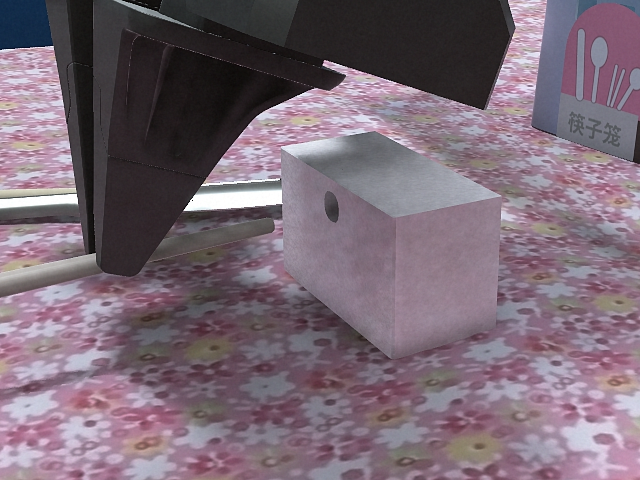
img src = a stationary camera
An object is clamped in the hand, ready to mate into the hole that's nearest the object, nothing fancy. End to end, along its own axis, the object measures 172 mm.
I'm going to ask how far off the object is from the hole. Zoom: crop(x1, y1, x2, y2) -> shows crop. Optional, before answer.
crop(170, 120, 380, 330)
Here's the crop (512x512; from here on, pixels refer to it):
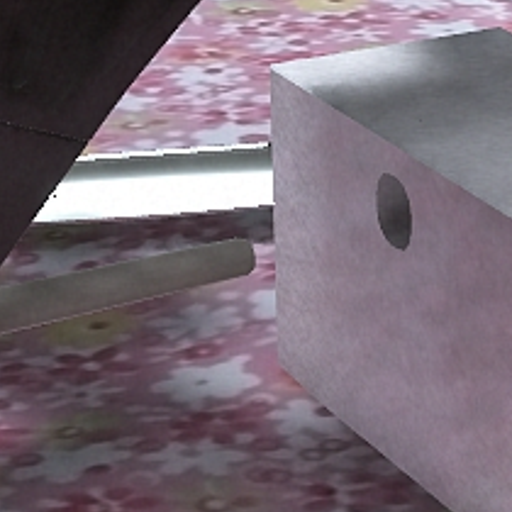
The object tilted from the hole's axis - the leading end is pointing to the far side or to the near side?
Far side
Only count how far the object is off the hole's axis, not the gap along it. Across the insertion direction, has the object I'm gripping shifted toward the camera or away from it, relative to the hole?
It has shifted away from the camera.
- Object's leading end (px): (248, 255)
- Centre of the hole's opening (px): (393, 211)
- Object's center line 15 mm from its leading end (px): (133, 280)
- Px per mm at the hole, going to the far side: 3.6
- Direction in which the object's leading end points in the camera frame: [0.87, -0.20, 0.46]
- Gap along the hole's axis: 18 mm
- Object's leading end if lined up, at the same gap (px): (255, 238)
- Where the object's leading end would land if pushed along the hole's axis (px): (385, 228)
